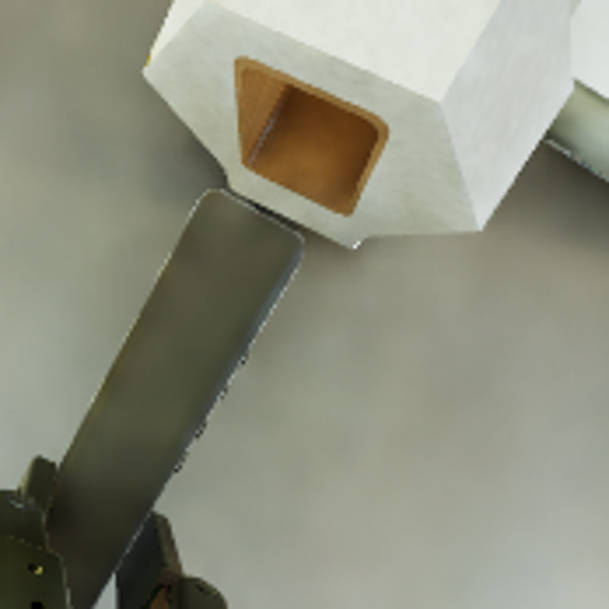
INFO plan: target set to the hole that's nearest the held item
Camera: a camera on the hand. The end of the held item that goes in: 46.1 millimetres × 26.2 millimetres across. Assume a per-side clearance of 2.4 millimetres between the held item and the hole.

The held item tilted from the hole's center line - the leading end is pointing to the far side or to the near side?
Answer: near side
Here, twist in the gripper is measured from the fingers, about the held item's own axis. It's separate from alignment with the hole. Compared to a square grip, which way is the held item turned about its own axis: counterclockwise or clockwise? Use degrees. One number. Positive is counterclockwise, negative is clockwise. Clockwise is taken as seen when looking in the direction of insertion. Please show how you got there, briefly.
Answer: Across its leading end, its midline runs from (209, 206) to (295, 254)
Square in the fingers, that would run from (210, 204) to (292, 256)
So it's rolled about 12° counterclockwise
=> 12
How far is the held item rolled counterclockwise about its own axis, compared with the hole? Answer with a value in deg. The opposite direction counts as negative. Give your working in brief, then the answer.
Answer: Across its leading end, its midline runs from (209, 206) to (295, 254)
Matched to the hole, that would run from (209, 208) to (295, 253)
So it's rolled about 8° clockwise
=> -8
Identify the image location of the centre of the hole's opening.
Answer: (301, 150)
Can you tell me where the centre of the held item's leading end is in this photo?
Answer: (252, 230)
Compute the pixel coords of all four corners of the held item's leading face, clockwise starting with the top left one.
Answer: (211, 180), (312, 237), (282, 267), (208, 225)
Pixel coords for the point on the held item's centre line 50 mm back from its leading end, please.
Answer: (152, 408)
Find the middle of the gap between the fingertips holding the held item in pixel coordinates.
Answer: (86, 517)
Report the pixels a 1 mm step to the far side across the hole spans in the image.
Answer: 1.8
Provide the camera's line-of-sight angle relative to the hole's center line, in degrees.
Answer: 70 degrees
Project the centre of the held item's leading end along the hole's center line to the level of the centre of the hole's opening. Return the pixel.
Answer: (297, 148)
